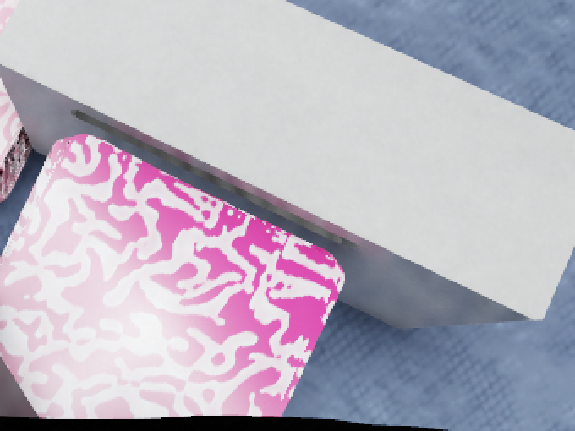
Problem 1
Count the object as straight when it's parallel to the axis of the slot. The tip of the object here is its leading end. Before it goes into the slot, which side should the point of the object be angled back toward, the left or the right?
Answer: It should be angled back toward the right.
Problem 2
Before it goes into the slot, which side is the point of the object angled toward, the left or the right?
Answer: It's angled toward the left.
